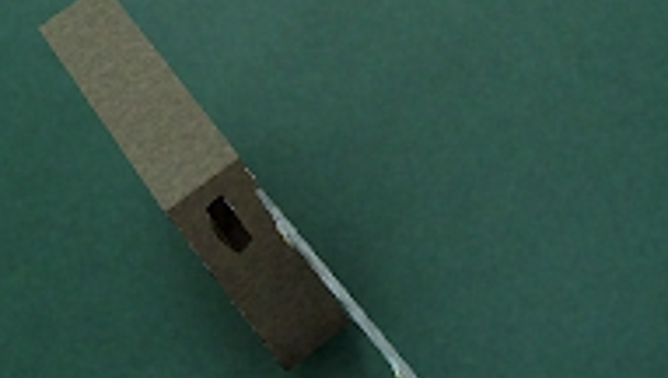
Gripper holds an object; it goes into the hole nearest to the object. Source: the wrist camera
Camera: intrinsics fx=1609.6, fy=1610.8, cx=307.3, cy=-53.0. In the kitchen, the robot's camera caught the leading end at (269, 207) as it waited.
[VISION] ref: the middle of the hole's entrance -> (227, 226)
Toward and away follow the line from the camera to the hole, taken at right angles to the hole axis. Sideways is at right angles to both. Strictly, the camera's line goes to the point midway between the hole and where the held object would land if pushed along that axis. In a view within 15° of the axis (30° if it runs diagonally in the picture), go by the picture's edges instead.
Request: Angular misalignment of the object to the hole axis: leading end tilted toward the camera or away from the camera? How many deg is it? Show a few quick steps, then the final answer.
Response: If it were straight, the object would be seen about 47° from end-on
It's seen about 47° from end-on
Its back end leans 47 - 47 = 0°
Final answer: 0°
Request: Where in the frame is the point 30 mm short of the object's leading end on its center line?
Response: (366, 334)
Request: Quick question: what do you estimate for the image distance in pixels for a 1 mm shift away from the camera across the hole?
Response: 4.6
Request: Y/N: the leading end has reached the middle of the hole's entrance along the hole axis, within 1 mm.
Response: Yes
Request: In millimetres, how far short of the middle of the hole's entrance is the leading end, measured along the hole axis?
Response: 0.2 mm
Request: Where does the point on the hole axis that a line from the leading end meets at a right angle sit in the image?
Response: (227, 227)
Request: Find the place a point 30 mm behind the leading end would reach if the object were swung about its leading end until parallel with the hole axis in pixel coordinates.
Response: (367, 332)
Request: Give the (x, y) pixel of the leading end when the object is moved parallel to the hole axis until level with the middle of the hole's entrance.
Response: (269, 206)
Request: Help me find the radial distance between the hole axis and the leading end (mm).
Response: 7.2 mm
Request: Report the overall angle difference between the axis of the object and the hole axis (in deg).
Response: 1°
